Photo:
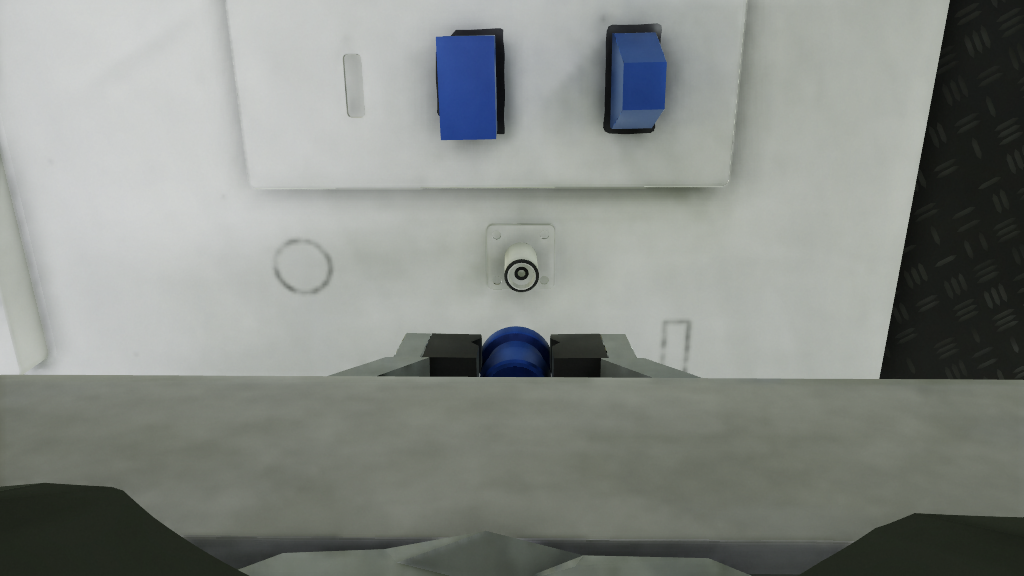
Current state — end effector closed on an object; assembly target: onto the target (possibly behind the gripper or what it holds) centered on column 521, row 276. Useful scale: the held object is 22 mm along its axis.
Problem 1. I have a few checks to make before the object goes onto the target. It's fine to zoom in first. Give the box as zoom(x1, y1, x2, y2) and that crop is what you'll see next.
zoom(380, 200, 610, 430)
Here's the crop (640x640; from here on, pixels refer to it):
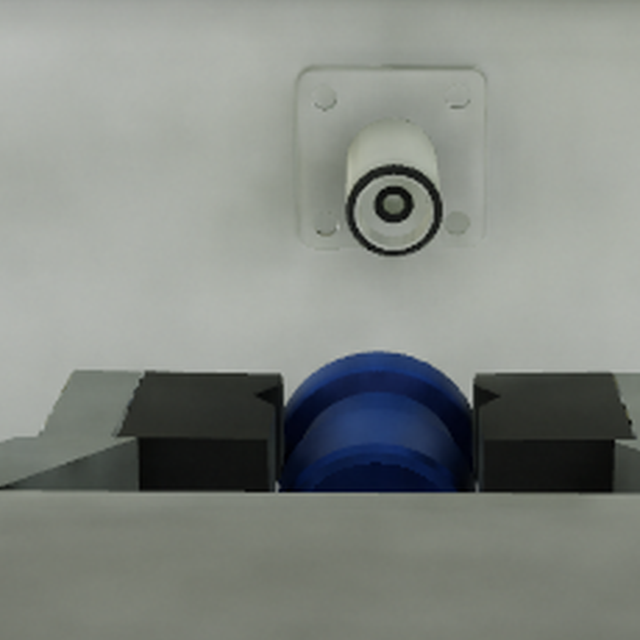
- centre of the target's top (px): [394, 212]
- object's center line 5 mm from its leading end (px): [377, 472]
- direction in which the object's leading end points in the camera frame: [0.01, -0.33, 0.94]
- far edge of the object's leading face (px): [382, 532]
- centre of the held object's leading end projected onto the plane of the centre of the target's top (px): [374, 282]
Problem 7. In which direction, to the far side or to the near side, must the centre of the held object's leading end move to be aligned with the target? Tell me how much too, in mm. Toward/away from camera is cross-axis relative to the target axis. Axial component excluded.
6.4 mm to the near side
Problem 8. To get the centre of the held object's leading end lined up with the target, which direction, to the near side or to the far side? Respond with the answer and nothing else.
near side
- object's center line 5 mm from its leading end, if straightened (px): [379, 472]
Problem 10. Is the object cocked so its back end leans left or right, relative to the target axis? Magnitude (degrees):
1 deg left
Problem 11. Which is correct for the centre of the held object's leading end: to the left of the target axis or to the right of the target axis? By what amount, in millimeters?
2.0 mm left
